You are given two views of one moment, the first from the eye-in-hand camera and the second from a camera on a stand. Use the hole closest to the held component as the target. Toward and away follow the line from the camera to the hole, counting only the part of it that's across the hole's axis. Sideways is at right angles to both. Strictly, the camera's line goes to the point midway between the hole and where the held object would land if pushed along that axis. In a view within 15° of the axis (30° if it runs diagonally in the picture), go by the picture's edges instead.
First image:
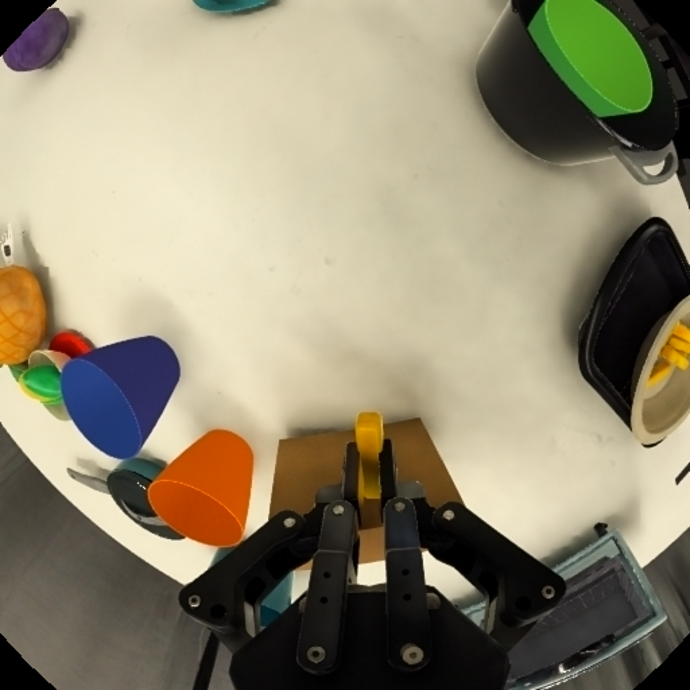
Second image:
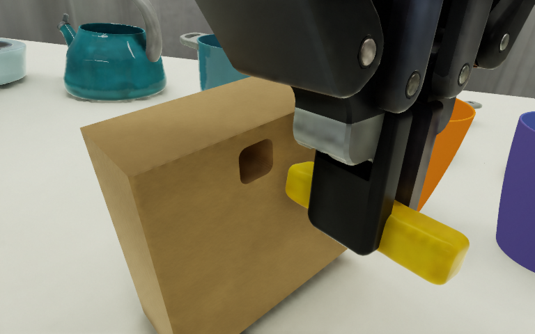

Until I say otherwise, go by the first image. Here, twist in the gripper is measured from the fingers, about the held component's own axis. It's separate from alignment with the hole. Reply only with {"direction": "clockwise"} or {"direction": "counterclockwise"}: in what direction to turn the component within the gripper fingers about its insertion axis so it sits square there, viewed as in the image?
{"direction": "counterclockwise"}

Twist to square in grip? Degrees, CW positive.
-5°

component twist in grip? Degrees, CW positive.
+5°

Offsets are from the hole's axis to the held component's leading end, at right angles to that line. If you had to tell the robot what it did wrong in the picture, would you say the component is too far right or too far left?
I'd say it's too far left.

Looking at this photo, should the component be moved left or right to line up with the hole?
It should be moved right.

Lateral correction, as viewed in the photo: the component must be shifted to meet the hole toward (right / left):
Right

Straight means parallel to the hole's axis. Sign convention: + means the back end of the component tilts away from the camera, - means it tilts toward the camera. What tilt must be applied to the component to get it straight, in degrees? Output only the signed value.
+3

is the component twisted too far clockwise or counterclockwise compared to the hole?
clockwise

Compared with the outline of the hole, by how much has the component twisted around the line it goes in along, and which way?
Clockwise, 14°.

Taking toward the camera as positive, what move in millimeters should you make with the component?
3.5 mm
